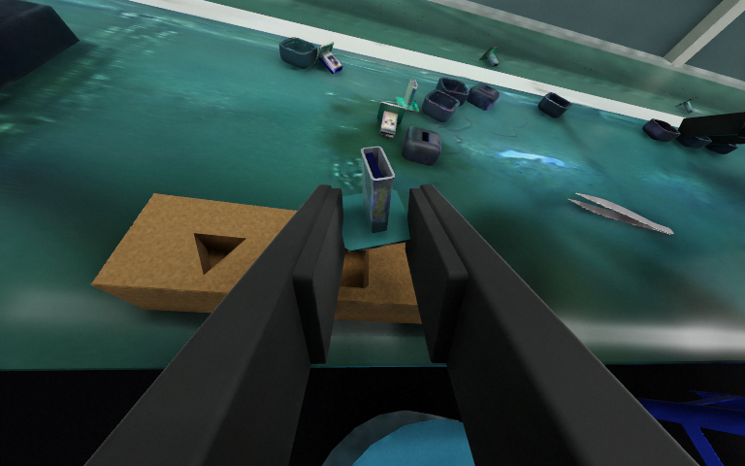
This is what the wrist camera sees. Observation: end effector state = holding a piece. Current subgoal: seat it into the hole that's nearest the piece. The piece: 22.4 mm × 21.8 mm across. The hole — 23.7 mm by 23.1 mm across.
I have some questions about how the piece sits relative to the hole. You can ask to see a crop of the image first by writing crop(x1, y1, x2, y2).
crop(250, 110, 460, 320)
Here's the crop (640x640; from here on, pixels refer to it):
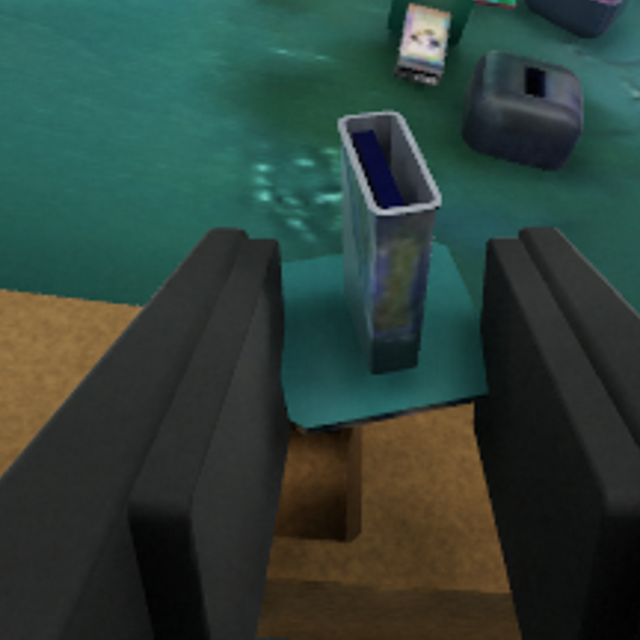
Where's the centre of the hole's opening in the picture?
[281, 456]
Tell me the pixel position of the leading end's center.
[375, 339]
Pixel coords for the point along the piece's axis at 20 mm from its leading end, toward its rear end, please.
[381, 187]
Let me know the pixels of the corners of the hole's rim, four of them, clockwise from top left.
[209, 376], [363, 393], [361, 543], [184, 530]
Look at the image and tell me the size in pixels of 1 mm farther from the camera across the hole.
6.4
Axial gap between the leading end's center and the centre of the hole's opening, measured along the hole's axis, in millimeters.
30 mm
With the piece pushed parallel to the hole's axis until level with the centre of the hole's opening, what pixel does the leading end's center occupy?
[333, 462]
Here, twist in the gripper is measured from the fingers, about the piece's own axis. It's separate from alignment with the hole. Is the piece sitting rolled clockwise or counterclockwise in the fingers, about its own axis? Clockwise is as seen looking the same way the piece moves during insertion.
counterclockwise
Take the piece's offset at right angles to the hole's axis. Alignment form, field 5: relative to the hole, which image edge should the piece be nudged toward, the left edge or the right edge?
Left edge
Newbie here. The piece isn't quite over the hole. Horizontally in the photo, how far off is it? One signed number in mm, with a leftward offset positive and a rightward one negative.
-7 mm
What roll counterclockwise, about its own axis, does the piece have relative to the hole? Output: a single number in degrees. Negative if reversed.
+14.0
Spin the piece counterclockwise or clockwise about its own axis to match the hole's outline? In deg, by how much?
clockwise, 14.0°
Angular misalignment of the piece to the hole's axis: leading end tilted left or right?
right
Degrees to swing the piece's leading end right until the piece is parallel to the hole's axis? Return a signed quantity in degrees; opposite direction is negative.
-10.4
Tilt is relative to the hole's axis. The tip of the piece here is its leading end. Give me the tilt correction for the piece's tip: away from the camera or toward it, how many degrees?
Away from the camera, 2.6°
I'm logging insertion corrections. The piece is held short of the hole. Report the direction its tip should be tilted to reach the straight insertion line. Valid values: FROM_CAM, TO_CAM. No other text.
FROM_CAM
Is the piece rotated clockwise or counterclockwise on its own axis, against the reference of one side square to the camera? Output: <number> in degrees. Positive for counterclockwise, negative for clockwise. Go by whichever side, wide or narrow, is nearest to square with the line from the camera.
+16.0
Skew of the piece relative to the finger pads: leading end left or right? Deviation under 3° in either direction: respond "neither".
neither
